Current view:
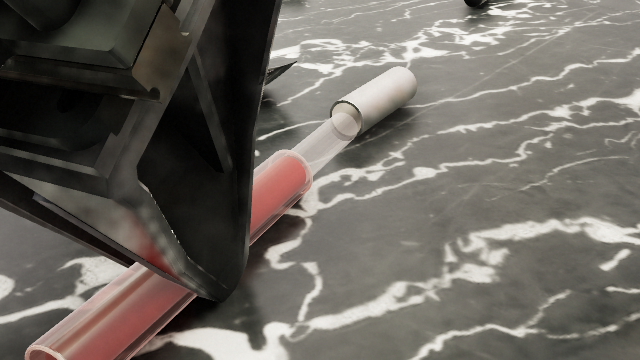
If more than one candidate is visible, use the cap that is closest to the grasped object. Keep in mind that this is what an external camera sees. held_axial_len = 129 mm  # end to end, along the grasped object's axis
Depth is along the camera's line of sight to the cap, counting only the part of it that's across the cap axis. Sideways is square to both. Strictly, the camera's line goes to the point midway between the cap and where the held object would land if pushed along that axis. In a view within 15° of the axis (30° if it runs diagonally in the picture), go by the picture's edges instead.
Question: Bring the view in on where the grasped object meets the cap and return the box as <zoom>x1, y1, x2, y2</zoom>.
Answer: <zoom>270, 80, 390, 200</zoom>
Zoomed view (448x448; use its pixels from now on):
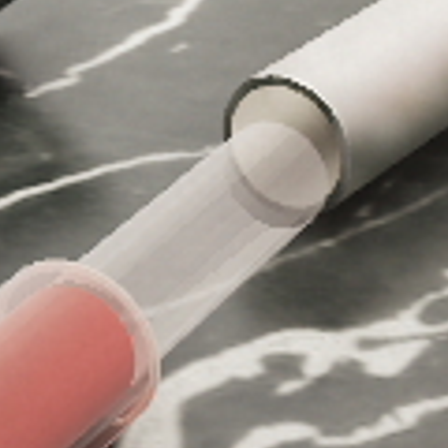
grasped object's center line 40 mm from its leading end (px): (56, 364)
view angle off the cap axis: 40°
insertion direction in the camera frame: [0.57, -0.41, 0.71]
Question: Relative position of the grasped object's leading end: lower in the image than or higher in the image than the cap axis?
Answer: lower
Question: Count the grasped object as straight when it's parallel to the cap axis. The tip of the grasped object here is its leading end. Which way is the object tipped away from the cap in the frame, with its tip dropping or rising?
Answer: rising
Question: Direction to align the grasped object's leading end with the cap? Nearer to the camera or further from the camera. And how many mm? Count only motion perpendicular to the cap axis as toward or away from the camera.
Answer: nearer, 1.2 mm
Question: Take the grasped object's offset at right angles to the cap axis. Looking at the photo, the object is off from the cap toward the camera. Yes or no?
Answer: No
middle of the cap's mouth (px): (285, 147)
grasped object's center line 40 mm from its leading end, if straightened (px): (4, 354)
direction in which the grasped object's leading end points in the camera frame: [0.46, -0.43, 0.77]
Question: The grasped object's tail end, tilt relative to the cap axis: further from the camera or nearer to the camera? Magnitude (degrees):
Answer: nearer, 6°
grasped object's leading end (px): (275, 175)
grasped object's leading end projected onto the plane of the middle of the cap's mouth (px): (286, 168)
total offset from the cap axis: 2.1 mm
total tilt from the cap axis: 7°
